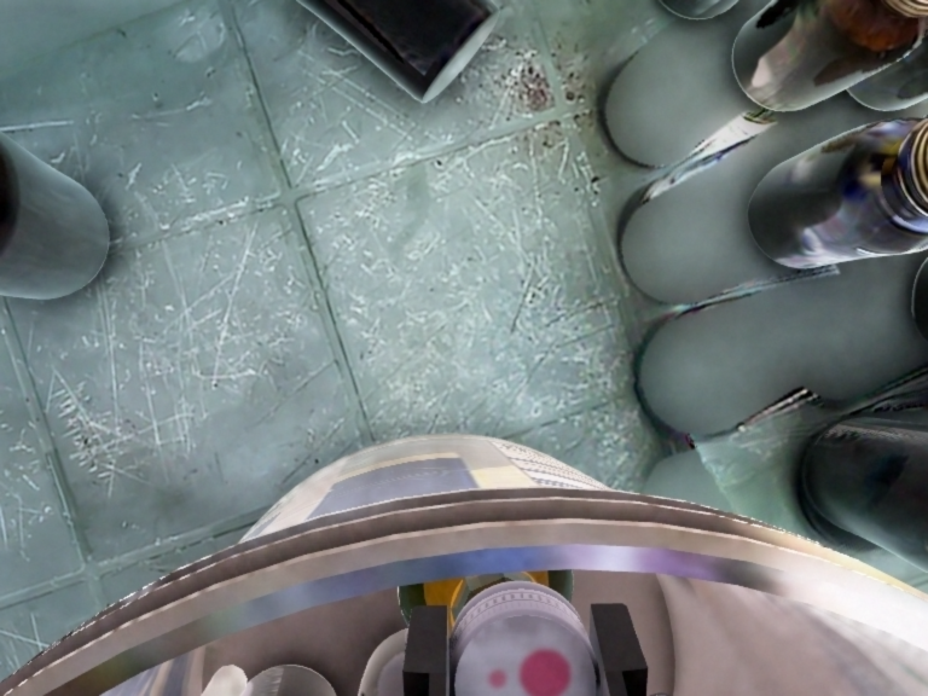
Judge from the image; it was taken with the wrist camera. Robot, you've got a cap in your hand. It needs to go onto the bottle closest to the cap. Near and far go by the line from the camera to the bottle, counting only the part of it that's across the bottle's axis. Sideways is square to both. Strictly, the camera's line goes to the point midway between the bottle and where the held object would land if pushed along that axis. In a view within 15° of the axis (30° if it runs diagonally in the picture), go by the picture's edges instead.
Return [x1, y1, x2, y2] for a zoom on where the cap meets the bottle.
[400, 446, 650, 696]
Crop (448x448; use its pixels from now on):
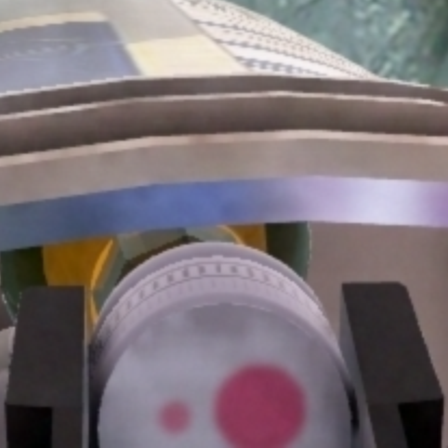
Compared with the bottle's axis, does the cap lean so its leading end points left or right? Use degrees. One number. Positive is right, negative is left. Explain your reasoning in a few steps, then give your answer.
Leading end at [212, 366]
10 mm back along its center line: [218, 398]
If it were straight, that would be at [226, 397]
The difference has a component of 8.1 px left
At about 9.16 px/mm, that's 8.1 / 9.16 = 0.9 mm
Its tail end leans asin(0.9 / 10) = 5° that way, so its leading end points right
Answer: 5
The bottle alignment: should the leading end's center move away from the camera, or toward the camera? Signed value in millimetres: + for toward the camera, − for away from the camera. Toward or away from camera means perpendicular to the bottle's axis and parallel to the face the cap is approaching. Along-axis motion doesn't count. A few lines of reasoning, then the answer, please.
Leading end at [212, 366], bottle at [186, 322]
Gap along the axis ≈ 30.3 mm
Pushed straight on, it lands at [176, 289]
Its miss has a component of 33.8 px toward the camera
Scale that way ≈ 7.3 px/mm
Offset = 33.8 / 7.3 = 4.6 mm
Answer: -4.6
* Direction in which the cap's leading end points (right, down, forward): [-0.01, -0.01, 1.00]
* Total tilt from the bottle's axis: 5°
